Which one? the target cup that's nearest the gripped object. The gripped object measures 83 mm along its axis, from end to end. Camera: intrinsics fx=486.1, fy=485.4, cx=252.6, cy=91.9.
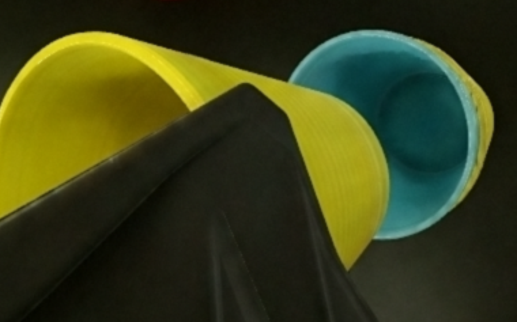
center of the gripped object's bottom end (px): (307, 175)
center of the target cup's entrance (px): (363, 134)
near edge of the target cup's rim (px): (464, 108)
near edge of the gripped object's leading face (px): (387, 157)
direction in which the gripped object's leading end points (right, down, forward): [0.59, -0.01, 0.81]
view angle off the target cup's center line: 24 degrees
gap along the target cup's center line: 35.1 mm
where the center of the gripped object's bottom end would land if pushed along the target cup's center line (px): (353, 162)
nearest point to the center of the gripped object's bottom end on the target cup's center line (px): (319, 142)
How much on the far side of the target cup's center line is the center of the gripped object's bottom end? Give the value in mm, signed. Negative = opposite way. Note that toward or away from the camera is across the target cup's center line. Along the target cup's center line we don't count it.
+7.0
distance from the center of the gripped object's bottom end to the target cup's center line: 11.5 mm
